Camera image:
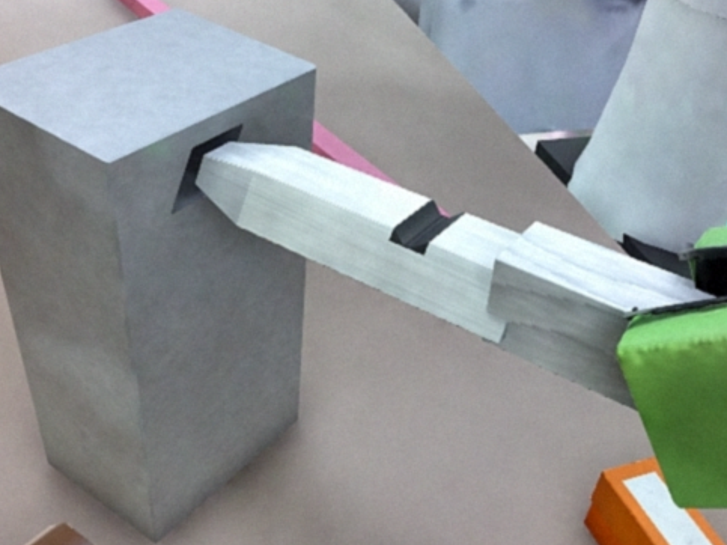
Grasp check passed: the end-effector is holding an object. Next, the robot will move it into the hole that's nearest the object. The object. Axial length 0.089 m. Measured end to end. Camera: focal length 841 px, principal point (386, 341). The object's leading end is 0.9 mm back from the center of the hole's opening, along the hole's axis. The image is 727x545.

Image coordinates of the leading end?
(211, 162)

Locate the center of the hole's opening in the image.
(207, 168)

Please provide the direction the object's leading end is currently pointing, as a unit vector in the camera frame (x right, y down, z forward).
[-0.83, -0.40, 0.40]

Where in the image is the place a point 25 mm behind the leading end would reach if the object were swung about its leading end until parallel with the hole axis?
(330, 221)

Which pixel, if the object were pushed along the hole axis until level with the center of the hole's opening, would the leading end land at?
(207, 160)

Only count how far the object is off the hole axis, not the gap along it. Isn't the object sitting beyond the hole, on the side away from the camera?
No

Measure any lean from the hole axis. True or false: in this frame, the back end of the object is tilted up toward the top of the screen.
True

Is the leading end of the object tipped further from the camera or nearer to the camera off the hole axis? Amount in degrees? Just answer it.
1 degree further

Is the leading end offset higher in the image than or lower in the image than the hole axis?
higher

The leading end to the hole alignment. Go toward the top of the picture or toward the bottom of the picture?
down
